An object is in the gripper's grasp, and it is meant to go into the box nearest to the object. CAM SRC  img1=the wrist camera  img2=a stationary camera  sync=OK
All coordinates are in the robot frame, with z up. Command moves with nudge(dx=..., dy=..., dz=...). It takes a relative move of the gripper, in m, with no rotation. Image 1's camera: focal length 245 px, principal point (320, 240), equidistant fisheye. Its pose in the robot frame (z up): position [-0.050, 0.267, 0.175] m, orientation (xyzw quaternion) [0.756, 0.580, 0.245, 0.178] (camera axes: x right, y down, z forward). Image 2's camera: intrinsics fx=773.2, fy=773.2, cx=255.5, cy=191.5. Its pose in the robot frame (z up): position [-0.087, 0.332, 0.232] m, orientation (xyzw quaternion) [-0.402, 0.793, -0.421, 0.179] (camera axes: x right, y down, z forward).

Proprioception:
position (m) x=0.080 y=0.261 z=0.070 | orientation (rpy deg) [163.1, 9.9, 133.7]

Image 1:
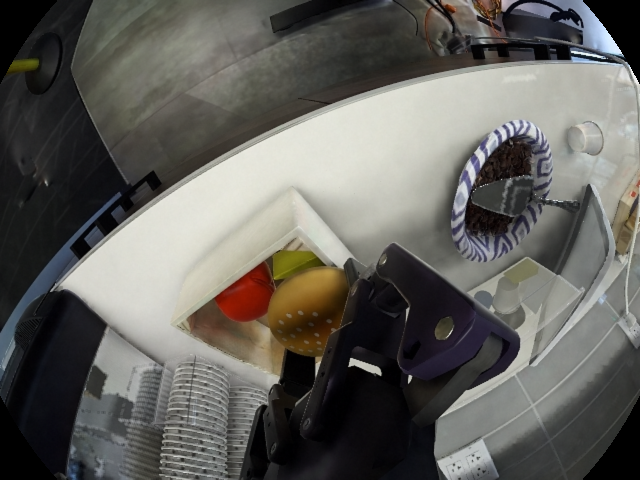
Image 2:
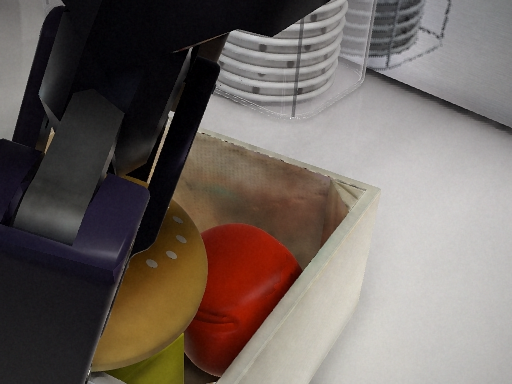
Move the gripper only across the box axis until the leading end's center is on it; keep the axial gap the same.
nudge(dx=0.027, dy=-0.032, dz=0.000)
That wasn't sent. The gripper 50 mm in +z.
nudge(dx=0.000, dy=0.000, dz=0.050)
